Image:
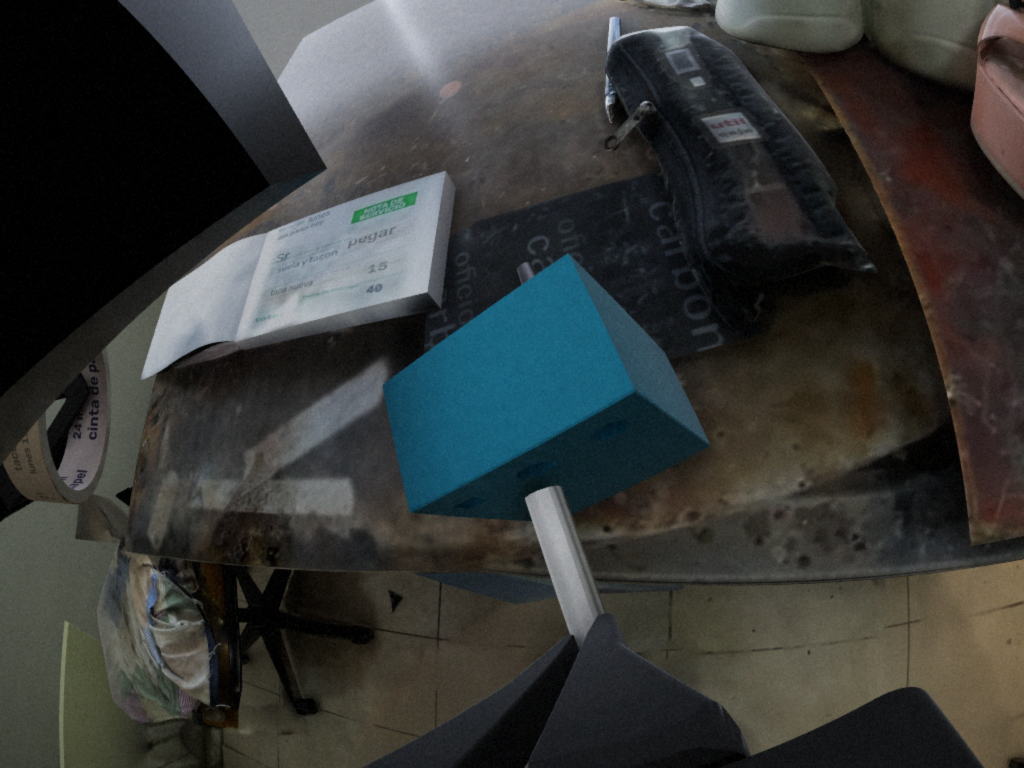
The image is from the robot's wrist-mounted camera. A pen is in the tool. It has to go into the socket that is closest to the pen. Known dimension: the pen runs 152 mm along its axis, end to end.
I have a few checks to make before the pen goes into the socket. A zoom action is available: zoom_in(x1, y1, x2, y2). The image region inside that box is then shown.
zoom_in(390, 400, 620, 630)
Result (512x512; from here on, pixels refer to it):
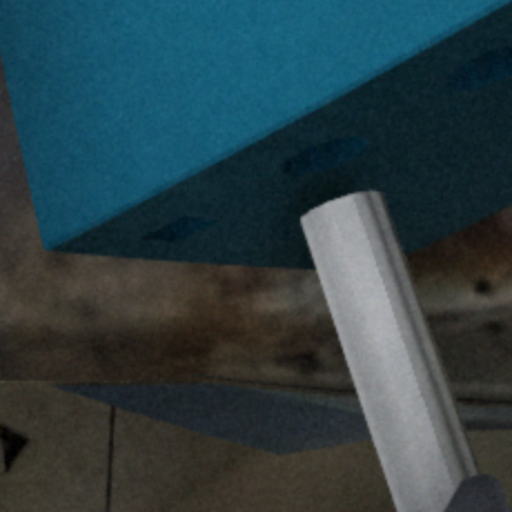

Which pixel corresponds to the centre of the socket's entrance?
(324, 156)

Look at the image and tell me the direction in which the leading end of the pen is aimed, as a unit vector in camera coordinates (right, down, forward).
[-0.29, -0.84, 0.45]

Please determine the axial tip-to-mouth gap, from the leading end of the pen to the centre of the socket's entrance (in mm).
8 mm

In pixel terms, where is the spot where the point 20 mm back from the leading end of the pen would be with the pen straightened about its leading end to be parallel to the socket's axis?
(397, 371)

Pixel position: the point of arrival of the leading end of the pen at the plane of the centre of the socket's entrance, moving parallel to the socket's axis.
(321, 149)

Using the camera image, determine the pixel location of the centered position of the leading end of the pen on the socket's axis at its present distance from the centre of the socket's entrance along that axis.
(344, 214)

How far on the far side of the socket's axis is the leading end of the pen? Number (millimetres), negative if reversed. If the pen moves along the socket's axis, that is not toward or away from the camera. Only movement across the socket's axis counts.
-3

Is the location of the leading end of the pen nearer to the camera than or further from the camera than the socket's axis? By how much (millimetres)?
nearer, 3 mm

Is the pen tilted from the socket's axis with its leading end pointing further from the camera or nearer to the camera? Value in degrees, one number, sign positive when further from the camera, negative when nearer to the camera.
-1

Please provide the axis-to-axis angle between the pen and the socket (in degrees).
1 degree
